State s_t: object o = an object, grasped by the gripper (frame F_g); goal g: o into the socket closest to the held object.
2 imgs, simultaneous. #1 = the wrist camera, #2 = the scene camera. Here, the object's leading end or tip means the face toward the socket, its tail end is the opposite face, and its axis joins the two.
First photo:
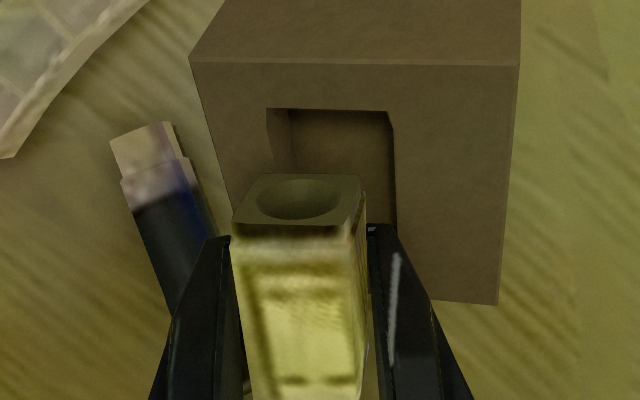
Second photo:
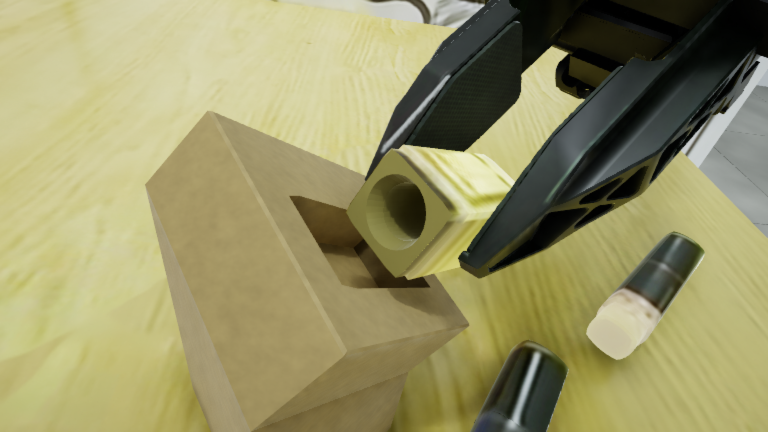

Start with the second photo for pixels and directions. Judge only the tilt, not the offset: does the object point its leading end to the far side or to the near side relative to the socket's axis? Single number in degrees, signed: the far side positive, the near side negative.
+13
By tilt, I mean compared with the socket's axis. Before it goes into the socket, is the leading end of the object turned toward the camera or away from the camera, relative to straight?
away
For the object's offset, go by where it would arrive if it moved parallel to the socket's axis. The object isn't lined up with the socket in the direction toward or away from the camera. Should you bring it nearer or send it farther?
Nearer
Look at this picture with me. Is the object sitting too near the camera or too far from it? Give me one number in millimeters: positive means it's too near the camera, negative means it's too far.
-8 mm
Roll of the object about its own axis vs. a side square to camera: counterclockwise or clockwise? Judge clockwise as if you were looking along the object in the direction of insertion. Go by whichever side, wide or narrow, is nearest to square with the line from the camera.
Clockwise
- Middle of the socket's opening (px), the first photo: x=337, y=194
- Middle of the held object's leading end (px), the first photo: x=317, y=259
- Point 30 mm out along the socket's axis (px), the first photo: x=303, y=312
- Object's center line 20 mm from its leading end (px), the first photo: x=298, y=320
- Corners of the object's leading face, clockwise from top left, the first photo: x=256, y=171, x=365, y=173, x=371, y=338, x=276, y=332
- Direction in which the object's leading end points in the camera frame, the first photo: [0.17, -0.47, 0.86]
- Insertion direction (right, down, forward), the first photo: [0.22, -0.68, 0.70]
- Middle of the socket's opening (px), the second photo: x=368, y=246
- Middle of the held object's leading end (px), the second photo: x=421, y=239
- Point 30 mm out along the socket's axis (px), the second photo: x=464, y=160
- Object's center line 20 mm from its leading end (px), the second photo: x=470, y=178
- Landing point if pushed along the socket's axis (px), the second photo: x=396, y=260
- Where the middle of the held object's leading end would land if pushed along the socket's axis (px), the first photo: x=326, y=229
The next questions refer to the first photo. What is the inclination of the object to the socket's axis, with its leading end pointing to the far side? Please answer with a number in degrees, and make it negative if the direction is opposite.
+16
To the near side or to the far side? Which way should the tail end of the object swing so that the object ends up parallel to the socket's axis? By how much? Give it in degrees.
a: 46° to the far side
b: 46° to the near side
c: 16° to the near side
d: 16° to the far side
d
